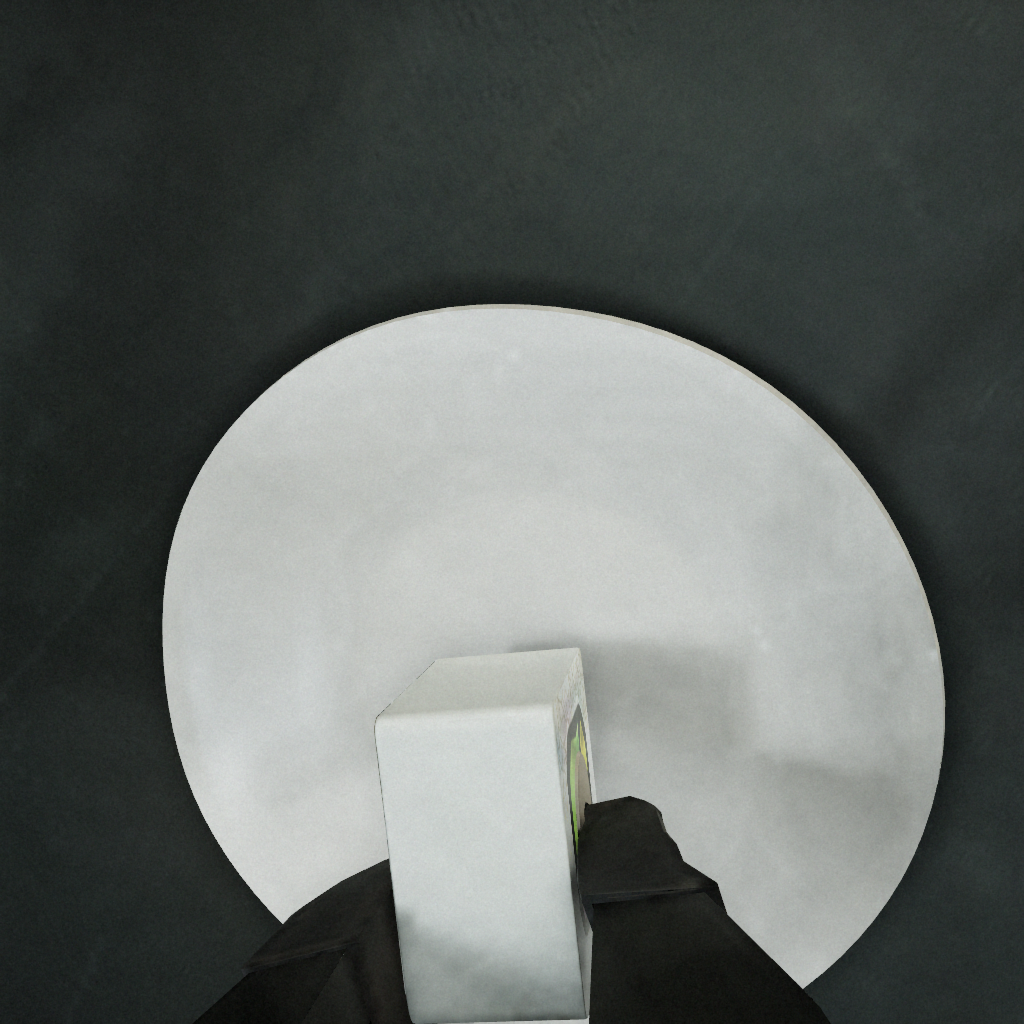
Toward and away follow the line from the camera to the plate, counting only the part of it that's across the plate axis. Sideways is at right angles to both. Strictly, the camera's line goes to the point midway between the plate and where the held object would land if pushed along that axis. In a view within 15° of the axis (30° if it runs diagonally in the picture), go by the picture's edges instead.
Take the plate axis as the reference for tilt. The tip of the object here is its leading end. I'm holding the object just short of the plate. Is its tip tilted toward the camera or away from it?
Away from the camera.

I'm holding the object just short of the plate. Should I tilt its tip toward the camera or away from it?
Toward the camera.

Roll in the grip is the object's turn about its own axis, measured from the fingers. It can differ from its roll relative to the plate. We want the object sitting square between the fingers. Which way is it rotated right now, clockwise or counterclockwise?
Right now it's rotated clockwise, by 8.6°.

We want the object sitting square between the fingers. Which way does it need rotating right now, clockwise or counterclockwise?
It needs rotating counterclockwise, by 8.6°.

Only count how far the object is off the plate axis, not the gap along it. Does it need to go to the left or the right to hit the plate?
left

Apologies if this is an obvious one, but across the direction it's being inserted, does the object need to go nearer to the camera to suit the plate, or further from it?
nearer

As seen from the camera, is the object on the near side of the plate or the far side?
far
